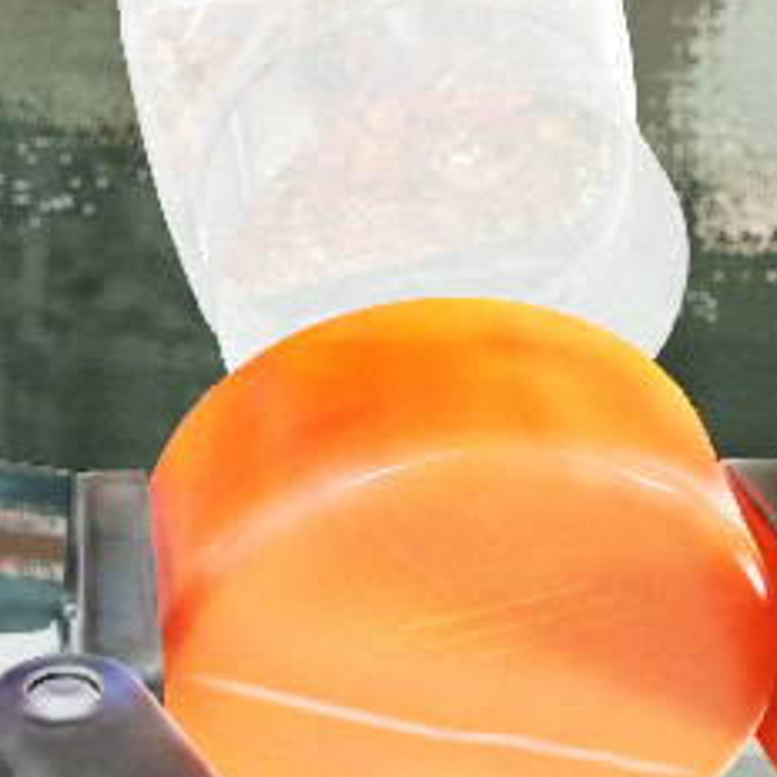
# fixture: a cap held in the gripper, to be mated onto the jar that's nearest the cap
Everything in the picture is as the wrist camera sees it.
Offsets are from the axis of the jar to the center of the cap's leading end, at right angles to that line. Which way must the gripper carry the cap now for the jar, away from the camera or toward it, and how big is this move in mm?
Toward the camera, 7.5 mm.
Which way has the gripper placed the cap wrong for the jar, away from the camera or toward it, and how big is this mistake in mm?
Away from the camera, 7.5 mm.
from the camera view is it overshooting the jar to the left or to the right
to the left
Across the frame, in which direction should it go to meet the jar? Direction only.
right
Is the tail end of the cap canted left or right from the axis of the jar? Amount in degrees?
1 degree left
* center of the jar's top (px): [452, 297]
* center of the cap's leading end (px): [423, 529]
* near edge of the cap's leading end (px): [347, 306]
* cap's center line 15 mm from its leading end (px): [452, 643]
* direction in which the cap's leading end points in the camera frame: [-0.04, -0.52, 0.85]
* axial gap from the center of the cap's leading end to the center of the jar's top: 2.38 cm
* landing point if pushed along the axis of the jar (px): [381, 377]
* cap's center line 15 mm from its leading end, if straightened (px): [456, 645]
